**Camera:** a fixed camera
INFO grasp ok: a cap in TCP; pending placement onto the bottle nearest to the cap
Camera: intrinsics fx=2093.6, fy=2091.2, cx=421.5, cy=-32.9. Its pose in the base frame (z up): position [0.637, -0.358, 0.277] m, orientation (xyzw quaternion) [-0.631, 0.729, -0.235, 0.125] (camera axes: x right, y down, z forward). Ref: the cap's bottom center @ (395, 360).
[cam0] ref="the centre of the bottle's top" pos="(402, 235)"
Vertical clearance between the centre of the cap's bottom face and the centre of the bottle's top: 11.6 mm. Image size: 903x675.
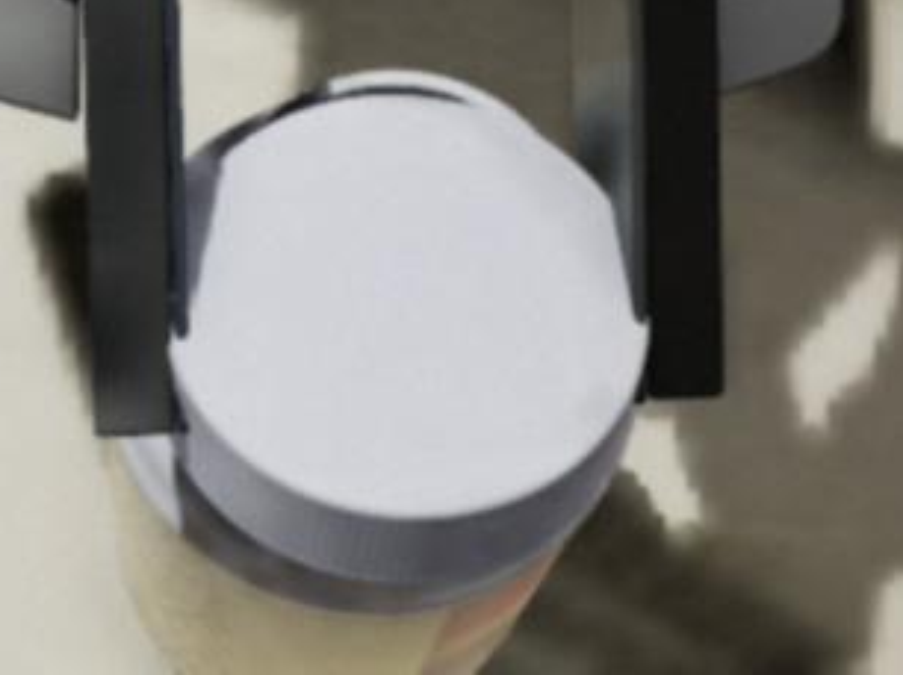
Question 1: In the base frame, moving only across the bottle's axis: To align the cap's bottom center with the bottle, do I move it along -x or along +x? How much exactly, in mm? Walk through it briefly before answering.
Move right ≈ -2.5 mm, along [-0.42, -0.91, 0.00]
Move farther from the camera ≈ 16.1 mm, along [0.91, -0.42, 0.00]
x: -2.5 × -0.42 + 16.1 × 0.91 = 15.7 mm
=> 15.7 mm +x
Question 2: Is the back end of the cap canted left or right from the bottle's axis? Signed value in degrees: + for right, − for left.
-4
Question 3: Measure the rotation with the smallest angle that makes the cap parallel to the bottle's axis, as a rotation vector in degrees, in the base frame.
[-1, -11, 0]
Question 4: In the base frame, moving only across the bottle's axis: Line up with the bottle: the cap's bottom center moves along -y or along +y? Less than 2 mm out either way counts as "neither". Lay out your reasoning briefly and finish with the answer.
Move right ≈ -2.5 mm, along [-0.42, -0.91, 0.00]
Move farther from the camera ≈ 16.1 mm, along [0.91, -0.42, 0.00]
y: -2.5 × -0.91 + 16.1 × -0.42 = -4.5 mm
=> -y
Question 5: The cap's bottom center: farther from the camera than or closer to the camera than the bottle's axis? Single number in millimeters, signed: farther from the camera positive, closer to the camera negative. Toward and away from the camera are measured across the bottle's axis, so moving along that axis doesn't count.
-16.1
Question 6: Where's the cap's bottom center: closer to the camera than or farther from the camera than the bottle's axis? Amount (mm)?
16.1 mm closer
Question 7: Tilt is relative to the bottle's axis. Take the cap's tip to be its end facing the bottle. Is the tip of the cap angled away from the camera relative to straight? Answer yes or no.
no
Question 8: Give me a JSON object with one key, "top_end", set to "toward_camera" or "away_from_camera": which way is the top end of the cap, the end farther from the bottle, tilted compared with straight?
{"top_end": "away_from_camera"}
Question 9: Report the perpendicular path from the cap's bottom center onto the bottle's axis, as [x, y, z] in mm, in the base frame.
[15.7, -4.5, 0.0]
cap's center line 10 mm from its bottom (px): (406, 296)
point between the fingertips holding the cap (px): (398, 413)
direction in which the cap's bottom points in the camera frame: [-0.09, 0.65, 0.75]
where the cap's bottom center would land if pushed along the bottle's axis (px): (381, 404)
